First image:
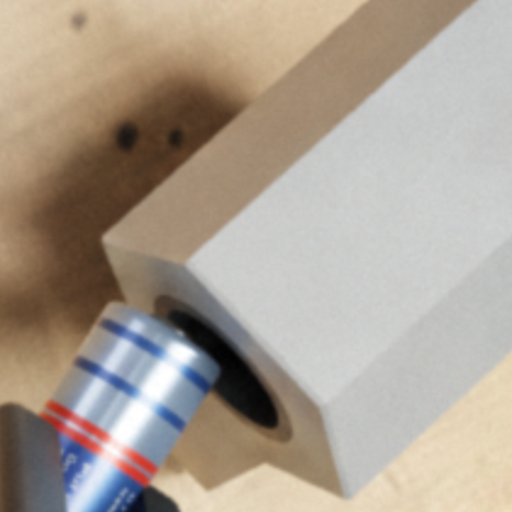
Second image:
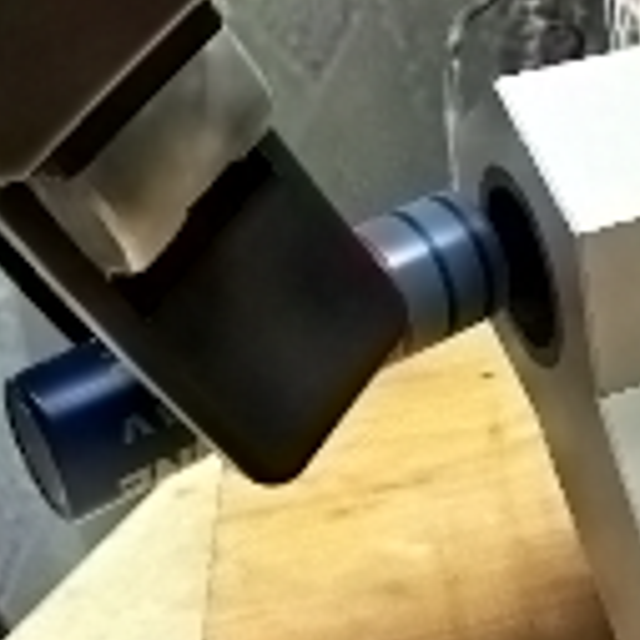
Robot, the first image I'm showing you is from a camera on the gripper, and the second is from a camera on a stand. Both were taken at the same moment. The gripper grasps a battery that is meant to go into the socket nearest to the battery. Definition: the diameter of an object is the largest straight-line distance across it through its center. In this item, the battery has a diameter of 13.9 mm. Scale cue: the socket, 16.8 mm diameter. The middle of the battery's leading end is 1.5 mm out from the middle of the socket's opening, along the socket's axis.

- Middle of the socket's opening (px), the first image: (222, 369)
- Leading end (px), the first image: (172, 324)
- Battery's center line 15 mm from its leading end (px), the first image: (95, 446)
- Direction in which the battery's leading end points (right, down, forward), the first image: [0.53, -0.84, -0.05]
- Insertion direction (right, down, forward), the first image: [0.74, -0.67, 0.07]
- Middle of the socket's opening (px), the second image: (518, 267)
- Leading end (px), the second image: (478, 248)
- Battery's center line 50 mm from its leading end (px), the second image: (39, 452)
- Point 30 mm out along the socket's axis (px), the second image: (226, 354)
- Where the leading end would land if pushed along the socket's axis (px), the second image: (491, 245)
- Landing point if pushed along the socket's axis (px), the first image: (183, 315)
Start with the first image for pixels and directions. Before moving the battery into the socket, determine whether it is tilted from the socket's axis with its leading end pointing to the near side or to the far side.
Near side
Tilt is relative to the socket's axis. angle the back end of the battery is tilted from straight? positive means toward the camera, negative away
-7.8°
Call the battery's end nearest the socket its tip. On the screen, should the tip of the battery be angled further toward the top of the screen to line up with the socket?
No
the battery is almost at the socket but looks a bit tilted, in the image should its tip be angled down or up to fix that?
its tip should be angled down.
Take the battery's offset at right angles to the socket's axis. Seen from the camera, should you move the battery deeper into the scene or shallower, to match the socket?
Deeper
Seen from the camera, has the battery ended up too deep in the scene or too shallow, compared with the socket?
Too shallow
